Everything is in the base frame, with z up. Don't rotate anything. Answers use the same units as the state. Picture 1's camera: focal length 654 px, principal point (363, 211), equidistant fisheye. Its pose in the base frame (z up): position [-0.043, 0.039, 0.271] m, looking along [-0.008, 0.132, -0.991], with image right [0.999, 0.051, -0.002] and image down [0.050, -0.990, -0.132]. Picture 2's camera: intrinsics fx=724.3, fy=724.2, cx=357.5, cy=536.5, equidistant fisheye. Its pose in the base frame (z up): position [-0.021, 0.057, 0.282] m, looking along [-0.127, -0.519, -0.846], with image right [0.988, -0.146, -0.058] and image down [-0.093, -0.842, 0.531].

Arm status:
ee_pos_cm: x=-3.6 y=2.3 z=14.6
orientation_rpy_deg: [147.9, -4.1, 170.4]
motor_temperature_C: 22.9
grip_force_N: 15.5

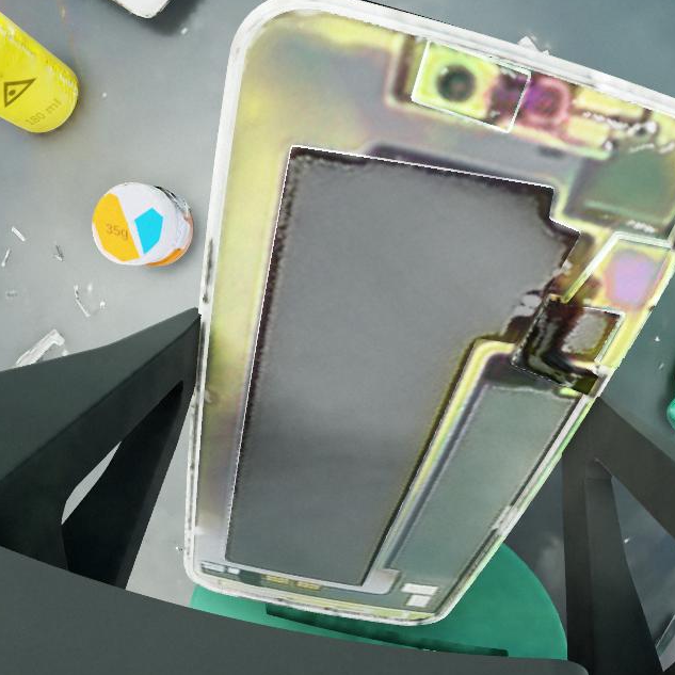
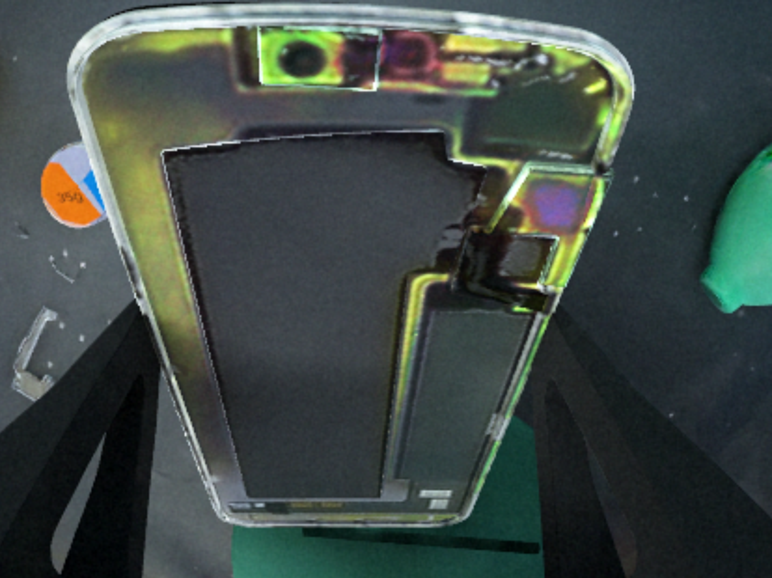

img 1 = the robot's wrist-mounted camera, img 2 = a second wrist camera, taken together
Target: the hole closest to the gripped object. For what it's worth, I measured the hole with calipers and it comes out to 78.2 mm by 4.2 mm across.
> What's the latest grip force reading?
15.5 N
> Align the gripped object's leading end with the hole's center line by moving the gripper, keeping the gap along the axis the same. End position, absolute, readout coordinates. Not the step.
x=-1.0 y=1.8 z=14.5
